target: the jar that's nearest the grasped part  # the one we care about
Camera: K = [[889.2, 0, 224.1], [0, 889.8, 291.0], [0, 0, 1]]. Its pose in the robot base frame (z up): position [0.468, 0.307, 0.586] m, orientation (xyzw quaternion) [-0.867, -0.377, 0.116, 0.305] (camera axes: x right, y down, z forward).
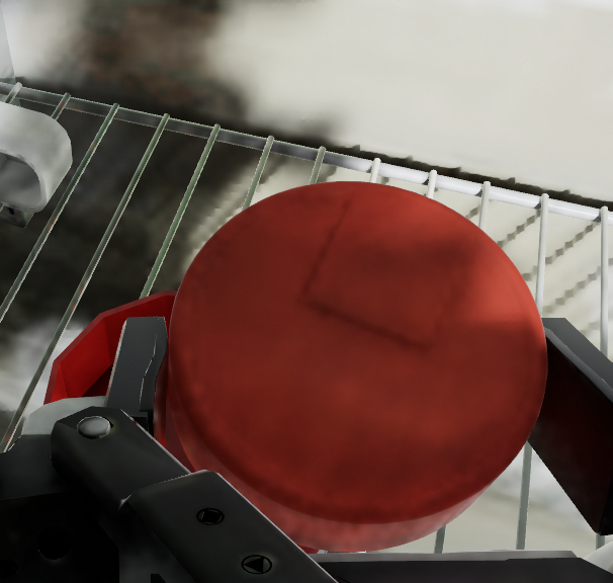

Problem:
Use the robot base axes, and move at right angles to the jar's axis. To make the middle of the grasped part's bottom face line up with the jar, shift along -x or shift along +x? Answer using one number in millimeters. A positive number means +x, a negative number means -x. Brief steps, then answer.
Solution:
Move right ≈ -29.2 mm, along [0.77, 0.63, 0.00]
Move to the far side ≈ -1.3 mm, along [-0.63, 0.77, 0.00]
x: -29.2 × 0.77 + -1.3 × -0.63 = -21.7 mm
So: -21.7

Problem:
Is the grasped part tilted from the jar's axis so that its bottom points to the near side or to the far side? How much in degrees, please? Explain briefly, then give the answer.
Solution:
If it were straight, the grasped part would be seen about 33° from end-on
It's seen about 23° from end-on
Its upper end leans 33 - 23 = 10° to the near side, so its bottom points to the far side
So: far side, 10°

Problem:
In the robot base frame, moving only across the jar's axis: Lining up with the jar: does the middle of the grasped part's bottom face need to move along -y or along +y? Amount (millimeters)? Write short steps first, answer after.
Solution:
Move right ≈ -29.2 mm, along [0.77, 0.63, 0.00]
Move to the far side ≈ -1.3 mm, along [-0.63, 0.77, 0.00]
y: -29.2 × 0.63 + -1.3 × 0.77 = -19.4 mm
So: -y, 19.4 mm

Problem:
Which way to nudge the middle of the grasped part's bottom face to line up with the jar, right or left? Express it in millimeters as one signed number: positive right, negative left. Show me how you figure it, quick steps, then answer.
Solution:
Bottom at [339, 381], jar at [185, 401]
Gap along the axis ≈ 11.9 mm
Pushed straight on, it lands at [332, 413]
Its miss has a component of 146.7 px right
Scale that way ≈ 5.02 px/mm
Offset = 146.7 / 5.02 = 29.2 mm
So: -29.2

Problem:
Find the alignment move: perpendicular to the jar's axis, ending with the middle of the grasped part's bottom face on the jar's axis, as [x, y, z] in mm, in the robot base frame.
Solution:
[-21.7, -19.5, 0.0]

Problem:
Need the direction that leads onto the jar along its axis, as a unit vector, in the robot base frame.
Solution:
[0.00, 0.00, -1.00]

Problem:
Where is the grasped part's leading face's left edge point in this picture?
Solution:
[170, 360]

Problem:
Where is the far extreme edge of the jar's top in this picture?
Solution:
[205, 288]

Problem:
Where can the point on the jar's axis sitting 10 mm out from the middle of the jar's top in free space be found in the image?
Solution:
[185, 374]

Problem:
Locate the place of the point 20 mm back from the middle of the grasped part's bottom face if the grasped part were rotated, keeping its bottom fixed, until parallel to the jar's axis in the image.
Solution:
[355, 318]
